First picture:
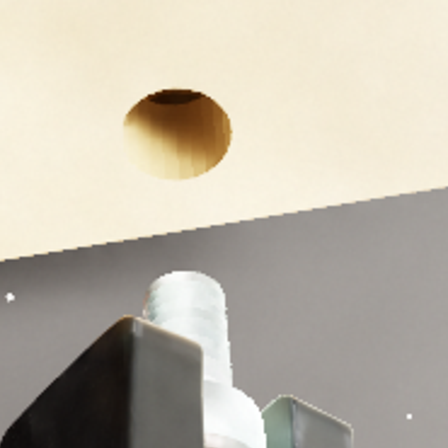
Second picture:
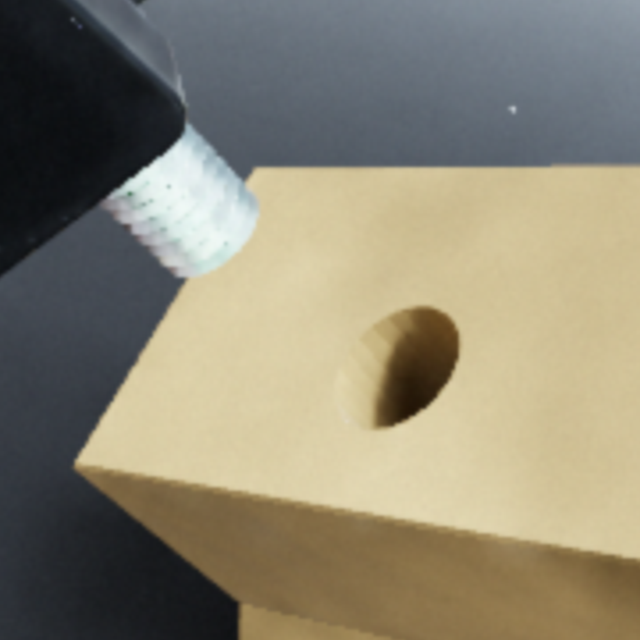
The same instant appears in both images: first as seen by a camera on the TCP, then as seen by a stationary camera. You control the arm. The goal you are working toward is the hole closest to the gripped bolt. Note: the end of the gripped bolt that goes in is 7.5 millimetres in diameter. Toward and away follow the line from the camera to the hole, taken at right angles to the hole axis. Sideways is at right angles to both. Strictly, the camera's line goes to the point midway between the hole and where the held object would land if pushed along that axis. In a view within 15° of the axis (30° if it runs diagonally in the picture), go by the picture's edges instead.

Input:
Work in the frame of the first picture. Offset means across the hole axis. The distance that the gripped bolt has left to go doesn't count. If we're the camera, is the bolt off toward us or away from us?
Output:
away from us
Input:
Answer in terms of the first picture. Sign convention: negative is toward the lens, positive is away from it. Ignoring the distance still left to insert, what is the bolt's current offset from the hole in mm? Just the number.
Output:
3.5
